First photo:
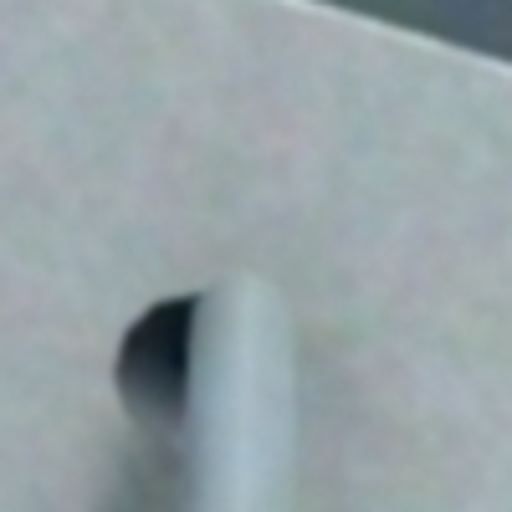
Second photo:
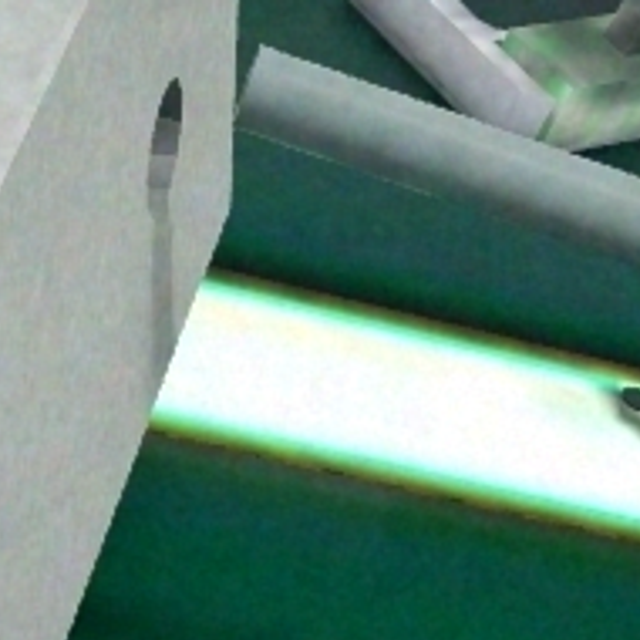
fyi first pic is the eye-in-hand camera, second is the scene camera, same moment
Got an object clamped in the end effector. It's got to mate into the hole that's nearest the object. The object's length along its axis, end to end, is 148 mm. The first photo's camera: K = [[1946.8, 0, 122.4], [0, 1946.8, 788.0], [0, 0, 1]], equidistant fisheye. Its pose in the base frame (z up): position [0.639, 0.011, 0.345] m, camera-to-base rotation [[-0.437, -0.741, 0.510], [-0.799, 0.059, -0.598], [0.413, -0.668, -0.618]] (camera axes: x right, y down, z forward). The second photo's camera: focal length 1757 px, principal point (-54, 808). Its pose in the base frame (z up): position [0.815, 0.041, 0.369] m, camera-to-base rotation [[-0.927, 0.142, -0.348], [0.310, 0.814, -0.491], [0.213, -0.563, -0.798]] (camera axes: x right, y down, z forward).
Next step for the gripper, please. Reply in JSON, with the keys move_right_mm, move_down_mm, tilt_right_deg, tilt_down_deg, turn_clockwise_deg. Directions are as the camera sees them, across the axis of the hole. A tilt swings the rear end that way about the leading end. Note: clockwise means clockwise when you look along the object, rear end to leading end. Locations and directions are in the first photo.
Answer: {"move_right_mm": -3.4, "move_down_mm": 5.6, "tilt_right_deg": 1, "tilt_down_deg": -17, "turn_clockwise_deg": 0}

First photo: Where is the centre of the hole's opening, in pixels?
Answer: (195, 373)

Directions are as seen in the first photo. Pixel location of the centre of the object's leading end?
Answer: (243, 316)

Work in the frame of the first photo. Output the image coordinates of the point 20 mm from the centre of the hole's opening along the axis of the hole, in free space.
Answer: (192, 435)

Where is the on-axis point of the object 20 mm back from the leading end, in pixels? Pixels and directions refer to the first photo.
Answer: (239, 462)

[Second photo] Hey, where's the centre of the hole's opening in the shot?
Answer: (164, 148)

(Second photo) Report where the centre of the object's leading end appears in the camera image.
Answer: (245, 86)

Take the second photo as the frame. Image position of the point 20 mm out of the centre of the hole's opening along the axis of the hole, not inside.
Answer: (384, 178)

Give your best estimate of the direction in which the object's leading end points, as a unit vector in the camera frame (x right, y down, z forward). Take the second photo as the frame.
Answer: [-0.95, -0.32, -0.03]

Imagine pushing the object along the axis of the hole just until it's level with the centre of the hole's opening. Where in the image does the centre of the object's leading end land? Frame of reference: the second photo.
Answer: (169, 76)

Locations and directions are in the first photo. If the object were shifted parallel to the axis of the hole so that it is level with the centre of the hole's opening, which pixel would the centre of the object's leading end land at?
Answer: (241, 300)

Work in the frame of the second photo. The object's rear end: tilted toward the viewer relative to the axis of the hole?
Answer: No

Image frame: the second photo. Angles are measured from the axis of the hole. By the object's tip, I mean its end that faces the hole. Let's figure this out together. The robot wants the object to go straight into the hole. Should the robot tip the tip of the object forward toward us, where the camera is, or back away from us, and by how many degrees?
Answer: Back away from us, 13 degrees.

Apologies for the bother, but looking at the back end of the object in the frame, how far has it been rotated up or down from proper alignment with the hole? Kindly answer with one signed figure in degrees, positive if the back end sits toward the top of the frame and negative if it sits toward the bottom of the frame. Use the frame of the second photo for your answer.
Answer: -11°

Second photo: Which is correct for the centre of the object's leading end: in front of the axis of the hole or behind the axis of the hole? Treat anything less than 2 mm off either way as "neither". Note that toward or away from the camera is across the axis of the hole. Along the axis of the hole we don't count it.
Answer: In front

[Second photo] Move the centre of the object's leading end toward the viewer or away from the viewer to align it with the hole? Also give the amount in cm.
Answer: Away, 0.26 cm
